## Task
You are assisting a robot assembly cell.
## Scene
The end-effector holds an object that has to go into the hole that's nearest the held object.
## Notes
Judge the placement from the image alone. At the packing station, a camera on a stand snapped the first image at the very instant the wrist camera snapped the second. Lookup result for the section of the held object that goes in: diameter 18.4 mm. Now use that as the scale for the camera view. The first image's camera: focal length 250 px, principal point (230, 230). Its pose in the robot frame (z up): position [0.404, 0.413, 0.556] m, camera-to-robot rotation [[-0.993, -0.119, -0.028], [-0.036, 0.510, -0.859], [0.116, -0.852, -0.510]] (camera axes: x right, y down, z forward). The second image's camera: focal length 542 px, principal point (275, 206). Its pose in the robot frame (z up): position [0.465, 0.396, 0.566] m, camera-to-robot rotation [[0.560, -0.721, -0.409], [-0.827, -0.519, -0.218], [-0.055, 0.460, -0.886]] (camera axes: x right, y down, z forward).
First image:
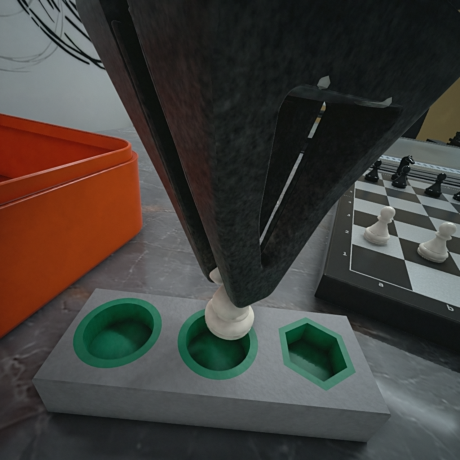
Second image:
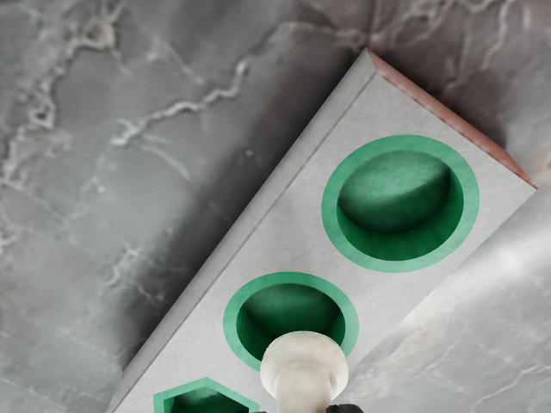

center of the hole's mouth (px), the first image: (218, 338)
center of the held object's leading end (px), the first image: (227, 321)
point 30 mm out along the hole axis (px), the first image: (227, 277)
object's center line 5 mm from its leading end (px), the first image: (230, 311)
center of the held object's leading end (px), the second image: (304, 358)
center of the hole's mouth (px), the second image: (290, 328)
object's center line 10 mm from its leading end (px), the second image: (304, 396)
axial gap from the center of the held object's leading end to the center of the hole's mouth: 3.1 mm
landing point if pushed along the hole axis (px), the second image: (304, 348)
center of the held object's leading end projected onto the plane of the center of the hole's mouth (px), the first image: (226, 326)
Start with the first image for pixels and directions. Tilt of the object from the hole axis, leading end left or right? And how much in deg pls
left, 2.8°
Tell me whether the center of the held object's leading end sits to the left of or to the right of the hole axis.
right
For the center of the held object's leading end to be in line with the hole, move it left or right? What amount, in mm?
left, 2.5 mm
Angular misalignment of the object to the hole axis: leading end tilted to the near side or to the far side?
near side
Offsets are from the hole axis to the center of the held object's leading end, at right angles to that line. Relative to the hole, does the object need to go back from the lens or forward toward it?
Forward toward the lens, 5.9 mm.
